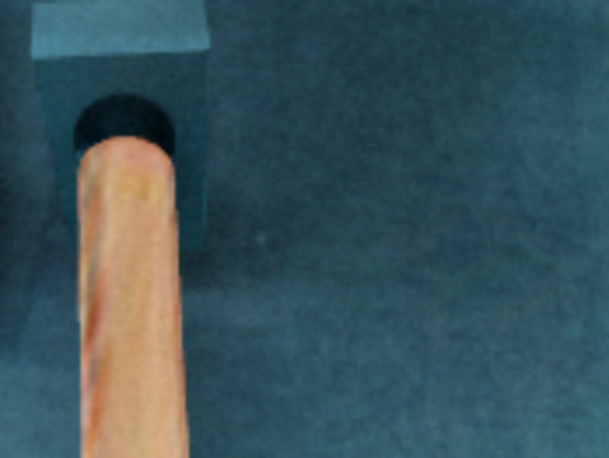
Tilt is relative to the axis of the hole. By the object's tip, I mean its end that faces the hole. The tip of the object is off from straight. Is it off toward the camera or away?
toward
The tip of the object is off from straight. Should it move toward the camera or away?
away
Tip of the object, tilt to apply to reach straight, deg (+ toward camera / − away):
-12°
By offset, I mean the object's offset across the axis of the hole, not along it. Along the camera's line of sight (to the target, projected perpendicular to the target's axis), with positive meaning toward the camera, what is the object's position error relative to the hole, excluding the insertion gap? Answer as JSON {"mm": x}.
{"mm": 2}
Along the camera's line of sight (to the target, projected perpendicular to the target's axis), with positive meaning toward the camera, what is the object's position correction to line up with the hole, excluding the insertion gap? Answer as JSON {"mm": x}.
{"mm": -2}
